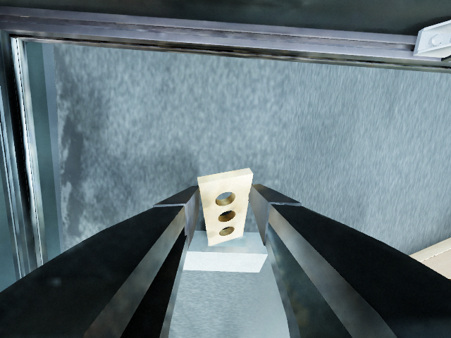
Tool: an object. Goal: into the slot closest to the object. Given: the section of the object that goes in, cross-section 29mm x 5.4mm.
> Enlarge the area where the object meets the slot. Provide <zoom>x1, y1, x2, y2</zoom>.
<zoom>170, 140, 300, 270</zoom>
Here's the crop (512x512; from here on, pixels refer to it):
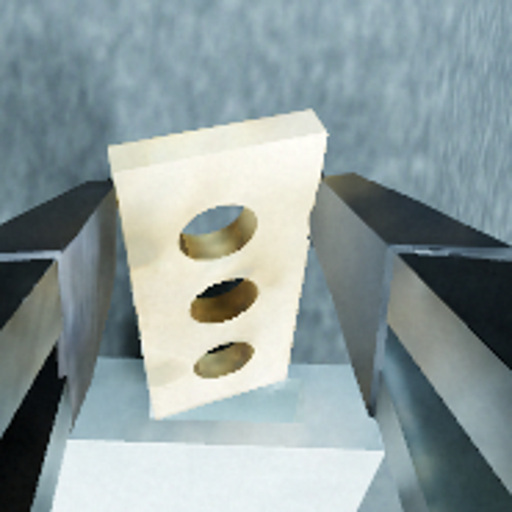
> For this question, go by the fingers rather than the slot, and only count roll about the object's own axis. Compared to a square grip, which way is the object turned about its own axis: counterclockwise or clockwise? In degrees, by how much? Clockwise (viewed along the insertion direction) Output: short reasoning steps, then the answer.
Across its leading end, its midline runs from (152, 407) to (280, 368)
Square in the fingers, that would run from (151, 387) to (285, 386)
So it's rolled about 17° counterclockwise
Final answer: Counterclockwise, 17°
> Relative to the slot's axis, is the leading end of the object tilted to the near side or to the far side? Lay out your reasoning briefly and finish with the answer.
Leading end at (218, 387)
50 mm back along its center line: (219, 235)
If it were straight, that would be at (220, 244)
The difference has a component of 9.2 px to the far side
At about 5.25 px/mm, that's 9.2 / 5.25 = 1.8 mm
Its tail end leans asin(1.8 / 50) = 2° that way, so its leading end points to the near side
Final answer: Near side
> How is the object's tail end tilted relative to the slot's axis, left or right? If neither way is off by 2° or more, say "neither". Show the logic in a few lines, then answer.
Leading end at (218, 387)
50 mm back along its center line: (219, 235)
If it were straight, that would be at (220, 244)
The difference has a component of 0.4 px left
At about 6.34 px/mm, that's 0.4 / 6.34 = 0.1 mm
Its tail end leans asin(0.1 / 50) = 0° that way
Final answer: neither
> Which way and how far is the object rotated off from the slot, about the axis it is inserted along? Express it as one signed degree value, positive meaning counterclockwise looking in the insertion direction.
+19°
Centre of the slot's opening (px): (227, 397)
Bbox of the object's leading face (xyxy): [149, 356, 285, 419]
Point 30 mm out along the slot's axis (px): (230, 327)
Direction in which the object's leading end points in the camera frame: [0.00, 0.76, 0.65]
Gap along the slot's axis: 5.1 mm
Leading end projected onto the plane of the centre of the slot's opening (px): (218, 397)
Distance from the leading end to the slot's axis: 2.0 mm
